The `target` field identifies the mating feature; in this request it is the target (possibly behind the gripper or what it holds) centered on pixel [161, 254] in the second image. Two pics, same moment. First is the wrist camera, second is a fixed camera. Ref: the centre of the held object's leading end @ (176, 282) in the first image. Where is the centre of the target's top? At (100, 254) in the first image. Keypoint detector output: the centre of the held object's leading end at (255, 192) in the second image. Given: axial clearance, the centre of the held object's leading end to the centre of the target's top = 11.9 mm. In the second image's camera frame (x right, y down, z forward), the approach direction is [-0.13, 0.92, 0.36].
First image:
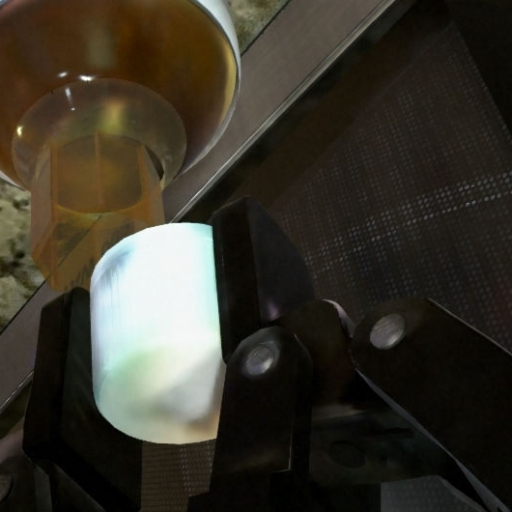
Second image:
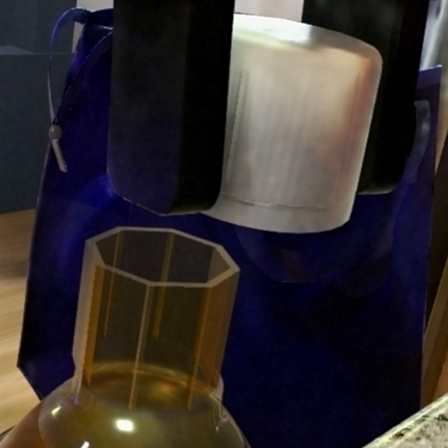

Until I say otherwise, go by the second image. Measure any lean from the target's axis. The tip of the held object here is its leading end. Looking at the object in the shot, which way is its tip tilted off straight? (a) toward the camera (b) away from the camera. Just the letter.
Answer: b

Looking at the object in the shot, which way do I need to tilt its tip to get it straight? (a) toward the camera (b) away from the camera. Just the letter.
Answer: a

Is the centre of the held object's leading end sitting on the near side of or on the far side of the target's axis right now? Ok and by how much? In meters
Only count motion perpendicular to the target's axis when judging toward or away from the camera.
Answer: Far side, 0.0037 m

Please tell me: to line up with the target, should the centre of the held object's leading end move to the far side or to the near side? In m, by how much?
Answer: Near side, 0.0037 m

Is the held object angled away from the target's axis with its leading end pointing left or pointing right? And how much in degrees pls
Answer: Left, 1°
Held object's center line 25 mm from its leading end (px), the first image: (192, 399)
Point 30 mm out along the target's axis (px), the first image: (108, 380)
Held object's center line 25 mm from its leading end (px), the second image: (287, 34)
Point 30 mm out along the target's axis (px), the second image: (190, 69)
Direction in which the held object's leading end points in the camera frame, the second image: [-0.14, 0.90, 0.41]
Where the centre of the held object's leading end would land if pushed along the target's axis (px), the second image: (241, 260)
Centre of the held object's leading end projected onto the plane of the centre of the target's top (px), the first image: (170, 236)

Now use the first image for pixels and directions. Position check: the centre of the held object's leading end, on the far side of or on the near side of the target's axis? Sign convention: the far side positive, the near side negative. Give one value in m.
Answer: -0.0027

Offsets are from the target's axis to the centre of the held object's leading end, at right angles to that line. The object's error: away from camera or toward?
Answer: Toward the camera.

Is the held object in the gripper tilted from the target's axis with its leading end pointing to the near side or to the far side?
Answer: Near side

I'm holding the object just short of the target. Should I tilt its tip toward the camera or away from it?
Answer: Away from the camera.
